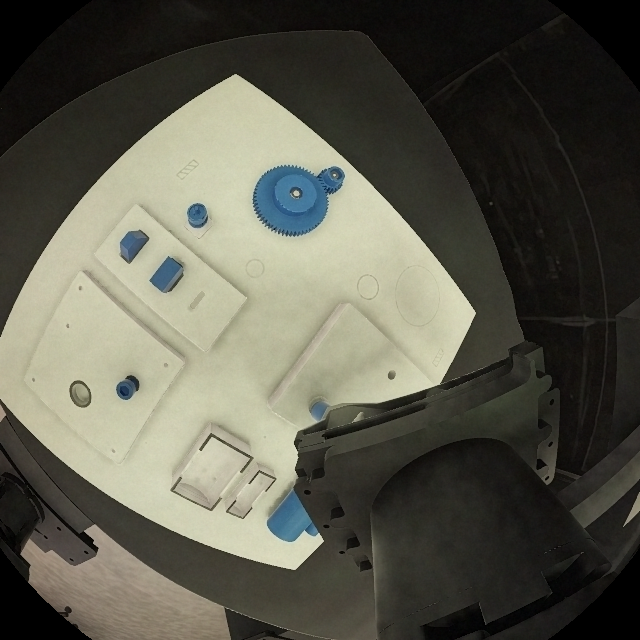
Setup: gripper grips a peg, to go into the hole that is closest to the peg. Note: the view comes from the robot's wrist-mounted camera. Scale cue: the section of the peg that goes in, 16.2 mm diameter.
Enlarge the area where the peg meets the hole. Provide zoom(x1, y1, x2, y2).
zoom(250, 370, 350, 470)
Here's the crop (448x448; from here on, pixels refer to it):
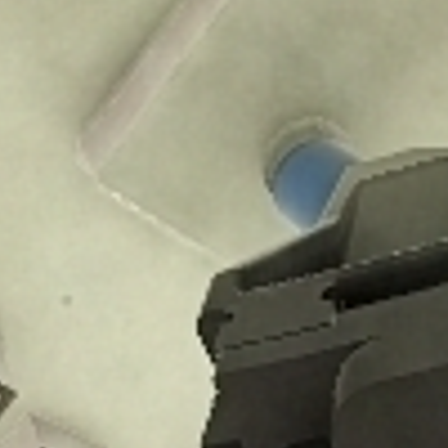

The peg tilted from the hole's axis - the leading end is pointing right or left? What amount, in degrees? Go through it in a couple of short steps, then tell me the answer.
Leading end at [316, 183]
10 mm back along its center line: [338, 199]
If it were straight, that would be at [339, 203]
The difference has a component of 0.5 px left
At about 5.76 px/mm, that's 0.5 / 5.76 = 0.1 mm
Its back end leans asin(0.1 / 10) = 1° that way, so its leading end points right
=> 1 deg right
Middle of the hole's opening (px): [307, 162]
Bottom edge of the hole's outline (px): [307, 206]
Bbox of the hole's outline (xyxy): [263, 119, 350, 206]
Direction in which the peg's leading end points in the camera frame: [-0.36, 0.05, 0.93]
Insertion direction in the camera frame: [-0.37, -0.03, 0.93]
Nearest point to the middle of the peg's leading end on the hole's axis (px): [332, 184]
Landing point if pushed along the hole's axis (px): [292, 162]
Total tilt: 5 deg
